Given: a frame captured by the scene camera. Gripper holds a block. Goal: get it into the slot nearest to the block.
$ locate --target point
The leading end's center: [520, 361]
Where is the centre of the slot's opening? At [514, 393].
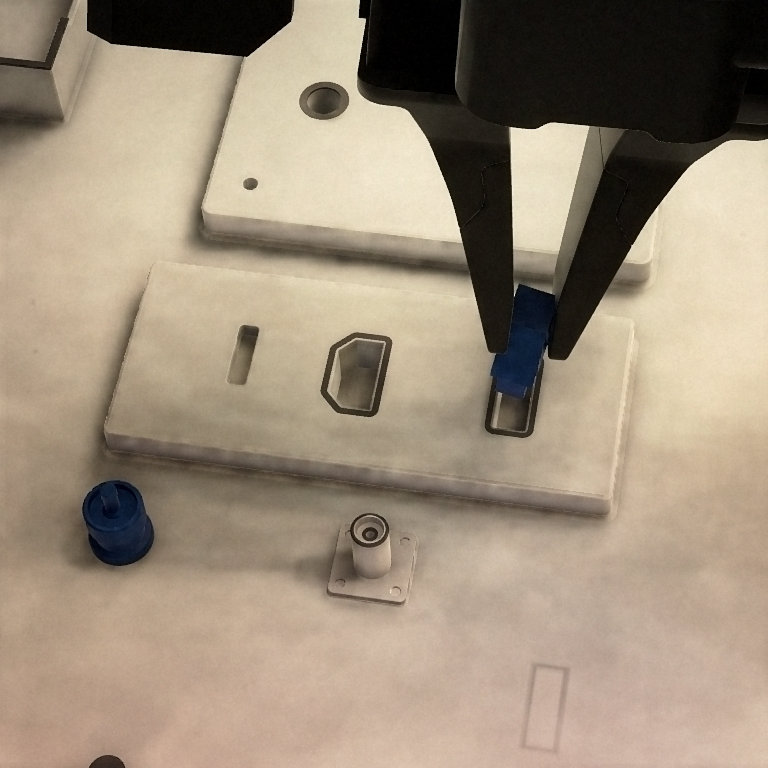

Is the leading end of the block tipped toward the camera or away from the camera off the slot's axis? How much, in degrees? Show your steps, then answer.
If it were straight, the block would be seen about 34° from end-on
It's seen about 27° from end-on
Its rear end leans 34 - 27 = 7° toward the camera, so its leading end points away from the camera
=> away, 7°
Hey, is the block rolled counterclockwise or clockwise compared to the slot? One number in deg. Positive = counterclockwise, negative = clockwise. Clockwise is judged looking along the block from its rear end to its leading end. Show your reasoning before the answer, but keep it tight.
Across its leading end, its midline runs from [506, 356] to [534, 365]
Matched to the slot, that would run from [505, 358] to [535, 363]
So it's rolled about 9° clockwise
=> -9
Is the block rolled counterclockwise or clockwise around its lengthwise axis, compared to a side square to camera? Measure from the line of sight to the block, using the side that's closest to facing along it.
clockwise
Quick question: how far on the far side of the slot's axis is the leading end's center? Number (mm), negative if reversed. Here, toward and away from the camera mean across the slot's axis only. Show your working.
Leading end at [520, 361], slot at [514, 393]
Gap along the axis ≈ 9.9 mm
Pushed straight in, it lands at [519, 385]
Its miss has a component of 8.4 px away from the camera
Scale that way ≈ 3.66 px/mm
Offset = 8.4 / 3.66 = 2.3 mm
=> 2.3
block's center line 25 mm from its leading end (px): [532, 309]
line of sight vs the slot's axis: 33°
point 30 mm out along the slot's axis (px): [517, 318]
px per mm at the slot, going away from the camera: 3.7
